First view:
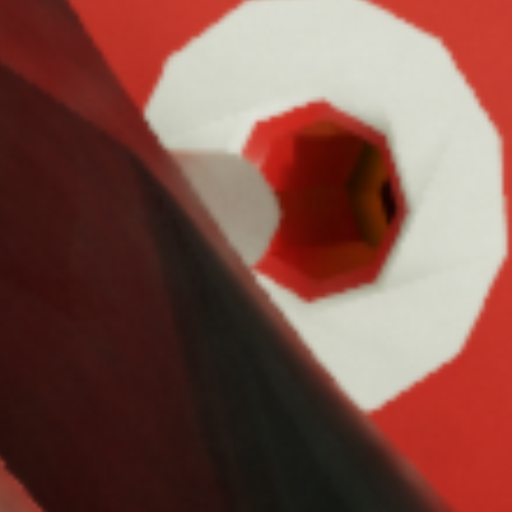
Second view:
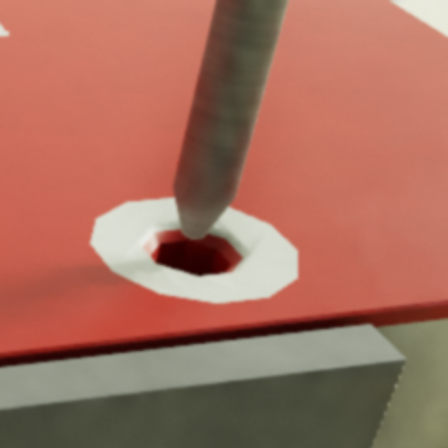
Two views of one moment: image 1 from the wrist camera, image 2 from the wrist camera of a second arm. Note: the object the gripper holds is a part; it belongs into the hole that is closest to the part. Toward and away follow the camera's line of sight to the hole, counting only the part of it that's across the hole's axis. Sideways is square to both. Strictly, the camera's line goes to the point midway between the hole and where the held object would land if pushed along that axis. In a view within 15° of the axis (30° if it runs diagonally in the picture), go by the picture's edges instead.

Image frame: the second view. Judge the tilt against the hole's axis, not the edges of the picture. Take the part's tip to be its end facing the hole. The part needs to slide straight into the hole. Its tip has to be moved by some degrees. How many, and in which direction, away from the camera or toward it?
2 degrees, away from the camera.

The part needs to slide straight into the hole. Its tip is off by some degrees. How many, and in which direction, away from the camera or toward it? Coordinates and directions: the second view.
2 degrees, toward the camera.

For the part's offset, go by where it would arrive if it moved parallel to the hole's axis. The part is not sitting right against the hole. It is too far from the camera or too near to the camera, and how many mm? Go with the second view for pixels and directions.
Too near to the camera, by 1.6 mm.
